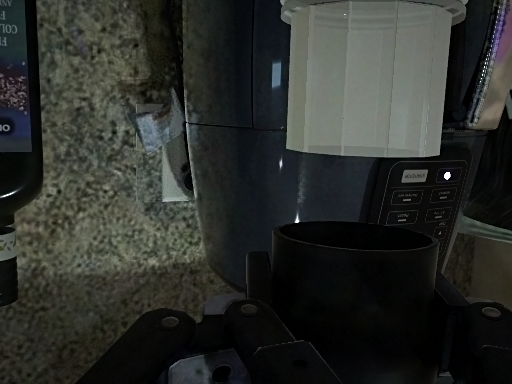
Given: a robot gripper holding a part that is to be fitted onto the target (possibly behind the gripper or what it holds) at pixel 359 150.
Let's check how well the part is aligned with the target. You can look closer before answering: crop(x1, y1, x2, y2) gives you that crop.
crop(202, 74, 512, 384)
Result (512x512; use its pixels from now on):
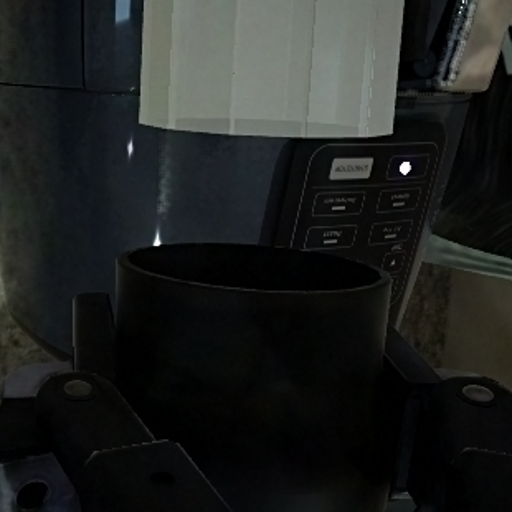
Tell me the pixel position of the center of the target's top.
(260, 126)
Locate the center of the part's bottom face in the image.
(250, 262)
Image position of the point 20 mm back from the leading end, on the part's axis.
(244, 374)
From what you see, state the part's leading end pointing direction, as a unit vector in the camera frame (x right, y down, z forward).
[0.03, -0.99, -0.11]
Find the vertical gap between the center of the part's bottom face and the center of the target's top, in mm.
24
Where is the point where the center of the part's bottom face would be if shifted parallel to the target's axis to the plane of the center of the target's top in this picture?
(259, 126)
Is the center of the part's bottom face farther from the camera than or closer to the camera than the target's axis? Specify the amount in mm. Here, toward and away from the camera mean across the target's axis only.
Unclear from this view: probably between 9 mm closer and 8 mm farther. A closer look or another angle would help.
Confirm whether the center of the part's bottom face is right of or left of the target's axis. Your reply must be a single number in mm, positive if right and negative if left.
0
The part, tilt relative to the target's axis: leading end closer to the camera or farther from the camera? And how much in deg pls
3° farther
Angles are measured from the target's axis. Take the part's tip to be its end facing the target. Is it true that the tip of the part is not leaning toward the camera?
Yes
